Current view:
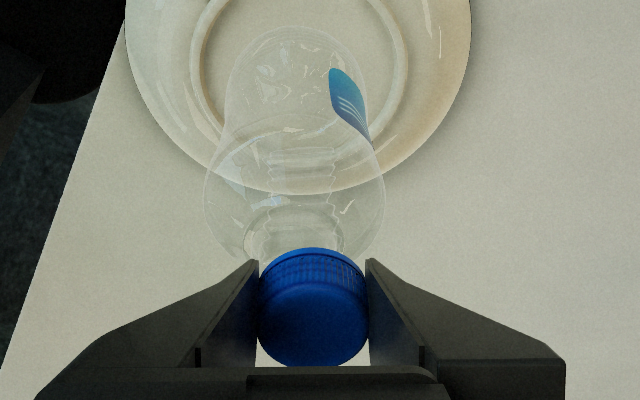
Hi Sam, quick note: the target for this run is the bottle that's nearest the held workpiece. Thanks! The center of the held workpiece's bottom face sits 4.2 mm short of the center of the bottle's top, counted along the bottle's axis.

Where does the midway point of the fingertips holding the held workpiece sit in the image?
x=315, y=279

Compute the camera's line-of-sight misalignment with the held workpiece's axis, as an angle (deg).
39 degrees

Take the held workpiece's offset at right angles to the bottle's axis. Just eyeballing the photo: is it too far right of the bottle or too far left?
It's too far right.

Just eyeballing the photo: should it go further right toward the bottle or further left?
It should go further left.

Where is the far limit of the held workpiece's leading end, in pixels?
x=311, y=333

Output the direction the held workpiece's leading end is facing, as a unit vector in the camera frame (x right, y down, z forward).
[-0.03, -0.51, 0.86]

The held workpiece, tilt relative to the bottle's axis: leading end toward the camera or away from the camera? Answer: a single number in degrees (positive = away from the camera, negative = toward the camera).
4

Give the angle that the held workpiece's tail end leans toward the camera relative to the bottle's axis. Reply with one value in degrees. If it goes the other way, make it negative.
4

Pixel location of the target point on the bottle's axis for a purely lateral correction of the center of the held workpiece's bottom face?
x=293, y=292

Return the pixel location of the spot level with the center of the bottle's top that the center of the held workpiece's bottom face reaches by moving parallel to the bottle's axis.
x=311, y=282

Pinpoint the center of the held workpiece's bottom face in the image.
x=312, y=292

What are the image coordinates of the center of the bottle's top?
x=293, y=282
